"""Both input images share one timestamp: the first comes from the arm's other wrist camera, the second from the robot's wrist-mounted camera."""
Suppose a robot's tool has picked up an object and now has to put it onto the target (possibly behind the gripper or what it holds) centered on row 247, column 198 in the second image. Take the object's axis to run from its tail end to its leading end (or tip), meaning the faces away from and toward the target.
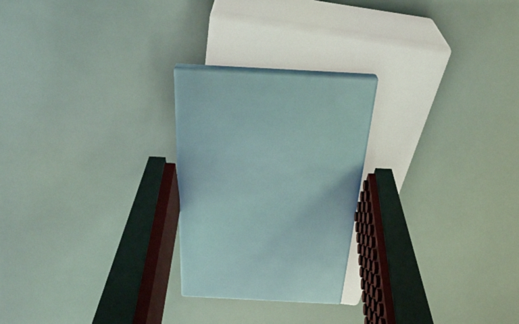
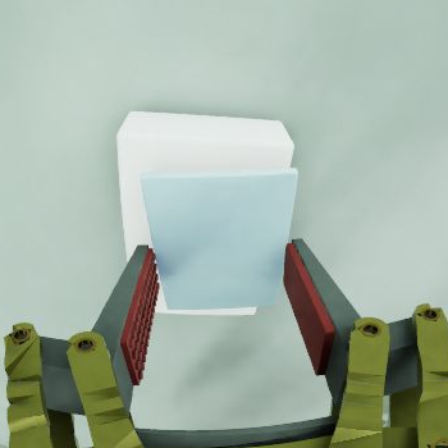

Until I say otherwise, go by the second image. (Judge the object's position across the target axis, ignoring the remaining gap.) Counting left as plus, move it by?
9.3 mm

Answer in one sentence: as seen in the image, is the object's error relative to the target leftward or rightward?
Its error is rightward.

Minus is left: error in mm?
9.3 mm

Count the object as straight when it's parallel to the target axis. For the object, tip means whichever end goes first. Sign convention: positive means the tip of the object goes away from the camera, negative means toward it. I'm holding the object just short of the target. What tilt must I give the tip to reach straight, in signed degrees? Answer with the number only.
4

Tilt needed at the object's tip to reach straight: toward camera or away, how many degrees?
Away, 4°

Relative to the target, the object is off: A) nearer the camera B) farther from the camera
A

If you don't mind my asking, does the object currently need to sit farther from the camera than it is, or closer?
farther

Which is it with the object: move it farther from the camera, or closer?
Move it farther from the camera, 1.2 mm.

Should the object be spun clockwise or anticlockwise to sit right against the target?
clockwise

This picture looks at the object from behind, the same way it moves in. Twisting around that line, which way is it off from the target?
Counterclockwise.
